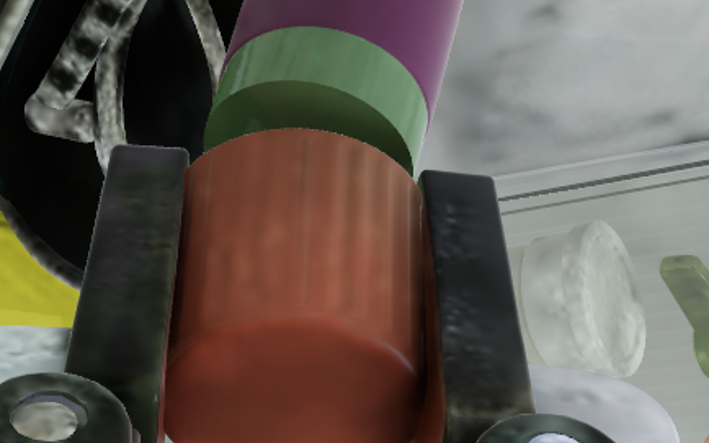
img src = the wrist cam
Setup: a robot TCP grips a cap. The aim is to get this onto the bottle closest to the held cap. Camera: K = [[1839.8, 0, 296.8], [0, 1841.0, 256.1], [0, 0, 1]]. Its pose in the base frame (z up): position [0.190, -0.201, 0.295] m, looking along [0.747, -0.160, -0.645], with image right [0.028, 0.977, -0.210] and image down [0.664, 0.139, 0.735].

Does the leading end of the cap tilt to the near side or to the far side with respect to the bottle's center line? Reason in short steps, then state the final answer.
If it were straight, the cap would be seen about 49° from end-on
It's seen about 47° from end-on
Its back end leans 49 - 47 = 2° to the near side, so its leading end points to the far side
So: far side
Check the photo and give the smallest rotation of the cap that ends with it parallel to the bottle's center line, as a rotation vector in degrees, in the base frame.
[10, 1, 0]
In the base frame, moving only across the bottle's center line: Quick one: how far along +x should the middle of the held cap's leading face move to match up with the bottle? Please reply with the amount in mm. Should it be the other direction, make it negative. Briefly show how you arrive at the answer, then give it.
Move right ≈ -0.7 mm, along [0.22, 0.98, 0.00]
Move to the far side ≈ 1.8 mm, along [0.98, -0.22, 0.00]
x: -0.7 × 0.22 + 1.8 × 0.98 = 1.6 mm
So: 1.6
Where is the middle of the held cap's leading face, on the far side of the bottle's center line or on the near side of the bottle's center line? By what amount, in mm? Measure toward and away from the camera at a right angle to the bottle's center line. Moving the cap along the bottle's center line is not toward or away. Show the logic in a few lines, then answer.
Leading end at (297, 220), bottle at (307, 160)
Gap along the axis ≈ 9.2 mm
Pushed straight on, it lands at (317, 150)
Its miss has a component of 13.0 px to the near side
Scale that way ≈ 7.23 px/mm
Offset = 13.0 / 7.23 = 1.8 mm
So: 1.8 mm to the near side
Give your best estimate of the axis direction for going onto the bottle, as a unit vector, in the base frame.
[0.00, 0.00, -1.00]
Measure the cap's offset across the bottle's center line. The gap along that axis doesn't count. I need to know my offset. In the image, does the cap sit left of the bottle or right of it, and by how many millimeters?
Right of it, 0.7 mm
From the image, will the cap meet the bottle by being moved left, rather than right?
Yes
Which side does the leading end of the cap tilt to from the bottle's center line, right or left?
left
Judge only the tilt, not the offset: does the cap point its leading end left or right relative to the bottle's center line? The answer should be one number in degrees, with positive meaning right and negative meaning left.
-10
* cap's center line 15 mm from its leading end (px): (291, 347)
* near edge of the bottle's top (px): (328, 86)
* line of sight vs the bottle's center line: 47°
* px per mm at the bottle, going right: 10.5
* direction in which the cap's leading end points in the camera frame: [0.03, -0.74, 0.67]
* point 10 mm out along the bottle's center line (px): (284, 237)
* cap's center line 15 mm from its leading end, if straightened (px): (260, 346)
